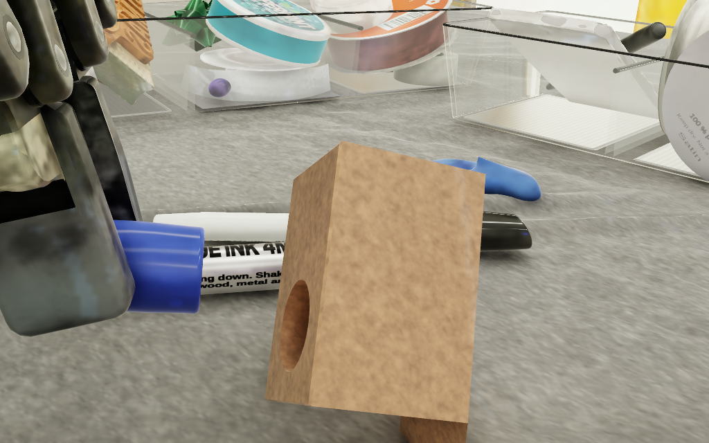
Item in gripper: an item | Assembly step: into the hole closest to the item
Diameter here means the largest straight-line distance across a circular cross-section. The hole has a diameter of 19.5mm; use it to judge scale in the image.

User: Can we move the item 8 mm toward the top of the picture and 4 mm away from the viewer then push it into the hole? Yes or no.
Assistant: No. That move goes the wrong way. Swing the item's tail end 6 degrees toward the top of the picture and 10 degrees toward the viewer, pivoting on its leading end. Shift the item 8 mm toward the bottom of the picture and 4 mm away from the viewer. Then guide it straight in.
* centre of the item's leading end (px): (202, 270)
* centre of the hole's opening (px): (294, 325)
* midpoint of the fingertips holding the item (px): (87, 284)
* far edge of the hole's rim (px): (282, 322)
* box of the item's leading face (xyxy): [198, 227, 205, 313]
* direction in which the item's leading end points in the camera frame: [0.98, 0.07, 0.18]
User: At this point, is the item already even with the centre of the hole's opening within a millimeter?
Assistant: no
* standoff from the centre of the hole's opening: 22 mm
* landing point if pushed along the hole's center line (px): (305, 287)
